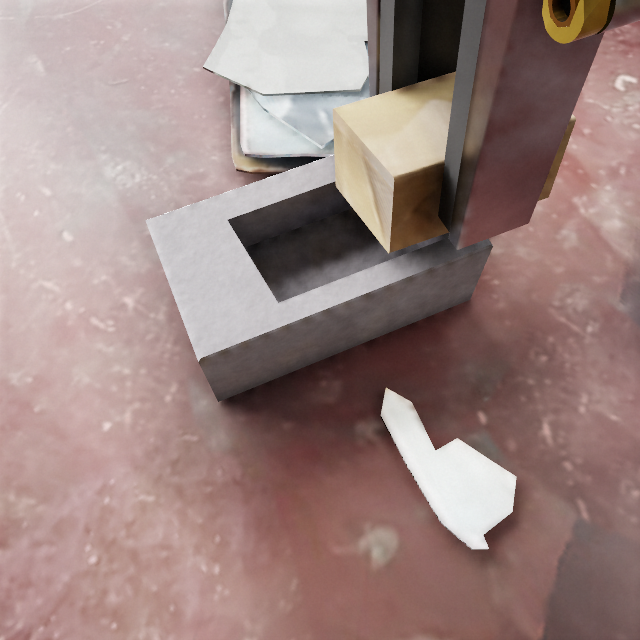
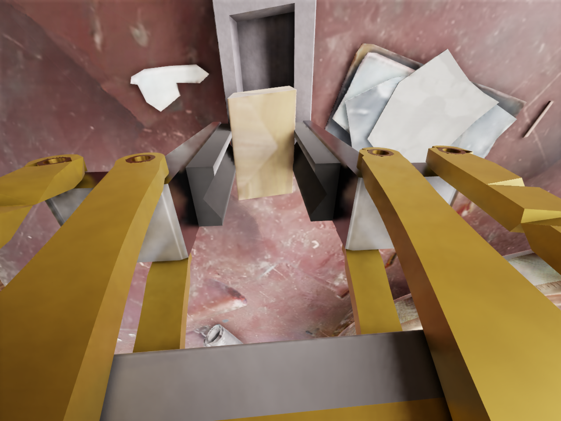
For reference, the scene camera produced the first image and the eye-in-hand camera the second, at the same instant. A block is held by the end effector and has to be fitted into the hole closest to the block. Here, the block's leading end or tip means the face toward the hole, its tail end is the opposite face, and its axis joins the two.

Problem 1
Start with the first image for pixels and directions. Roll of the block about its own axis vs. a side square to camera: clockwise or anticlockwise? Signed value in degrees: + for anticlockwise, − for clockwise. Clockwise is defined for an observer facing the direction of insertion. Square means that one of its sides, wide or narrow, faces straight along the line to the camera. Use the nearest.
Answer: 34

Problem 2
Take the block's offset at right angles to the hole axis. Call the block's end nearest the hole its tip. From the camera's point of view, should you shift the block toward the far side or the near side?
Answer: The near side

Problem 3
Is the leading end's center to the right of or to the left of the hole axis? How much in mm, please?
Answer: 29 mm right

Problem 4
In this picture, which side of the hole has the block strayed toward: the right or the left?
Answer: It has strayed toward the right.

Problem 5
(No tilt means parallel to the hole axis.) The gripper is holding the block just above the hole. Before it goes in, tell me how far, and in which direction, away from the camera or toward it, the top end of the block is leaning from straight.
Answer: 7 degrees, away from the camera

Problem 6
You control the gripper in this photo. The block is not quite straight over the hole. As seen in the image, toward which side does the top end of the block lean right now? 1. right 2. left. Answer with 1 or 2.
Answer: 2

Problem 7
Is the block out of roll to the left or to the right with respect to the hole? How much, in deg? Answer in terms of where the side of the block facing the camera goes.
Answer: 1° left
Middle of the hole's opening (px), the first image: [335, 229]
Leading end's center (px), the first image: [439, 192]
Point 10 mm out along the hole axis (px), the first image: [335, 208]
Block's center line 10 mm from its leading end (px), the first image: [443, 166]
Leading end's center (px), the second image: [263, 136]
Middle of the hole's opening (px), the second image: [264, 73]
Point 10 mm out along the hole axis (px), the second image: [262, 72]
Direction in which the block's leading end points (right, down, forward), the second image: [-0.08, -0.53, 0.85]
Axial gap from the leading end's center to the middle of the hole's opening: 3 mm
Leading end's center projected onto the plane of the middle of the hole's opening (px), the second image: [263, 135]
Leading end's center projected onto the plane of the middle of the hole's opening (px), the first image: [438, 198]

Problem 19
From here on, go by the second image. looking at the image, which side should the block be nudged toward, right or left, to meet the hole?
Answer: right

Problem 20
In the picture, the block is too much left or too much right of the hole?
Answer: Too much left
